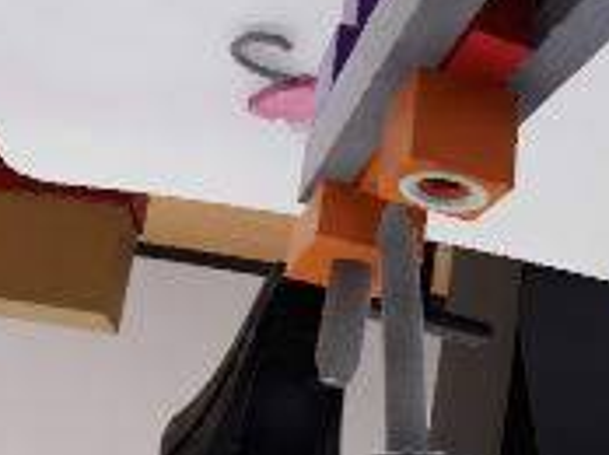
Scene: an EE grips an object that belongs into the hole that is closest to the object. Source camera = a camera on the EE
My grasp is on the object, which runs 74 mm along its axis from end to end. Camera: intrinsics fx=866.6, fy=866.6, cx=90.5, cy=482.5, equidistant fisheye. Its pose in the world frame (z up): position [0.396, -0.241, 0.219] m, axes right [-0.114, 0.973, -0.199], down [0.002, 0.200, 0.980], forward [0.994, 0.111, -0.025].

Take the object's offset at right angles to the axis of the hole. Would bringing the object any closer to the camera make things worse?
Yes

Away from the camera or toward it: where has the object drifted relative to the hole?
Toward it

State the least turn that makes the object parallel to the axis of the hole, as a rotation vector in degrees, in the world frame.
[8, 9, 0]

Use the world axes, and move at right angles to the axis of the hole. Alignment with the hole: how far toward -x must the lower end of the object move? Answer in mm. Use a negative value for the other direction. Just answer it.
-4.4

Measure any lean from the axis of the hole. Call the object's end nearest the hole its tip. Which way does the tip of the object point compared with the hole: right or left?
Left

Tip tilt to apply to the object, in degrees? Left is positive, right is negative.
-11°

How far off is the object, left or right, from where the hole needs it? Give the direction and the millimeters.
7.7 mm left

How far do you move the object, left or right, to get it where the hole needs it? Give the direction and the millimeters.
7.7 mm right

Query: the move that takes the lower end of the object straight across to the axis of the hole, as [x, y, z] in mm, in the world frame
[4.4, 10.6, 0.0]

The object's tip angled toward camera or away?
away

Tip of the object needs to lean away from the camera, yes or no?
No

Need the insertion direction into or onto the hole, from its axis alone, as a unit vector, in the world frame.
[0.00, 0.00, -1.00]

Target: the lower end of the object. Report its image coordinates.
[393, 203]

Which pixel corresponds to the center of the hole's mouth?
[443, 192]

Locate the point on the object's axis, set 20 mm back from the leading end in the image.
[402, 325]

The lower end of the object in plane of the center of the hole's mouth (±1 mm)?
no

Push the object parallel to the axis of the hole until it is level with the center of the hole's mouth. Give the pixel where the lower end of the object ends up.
[398, 163]
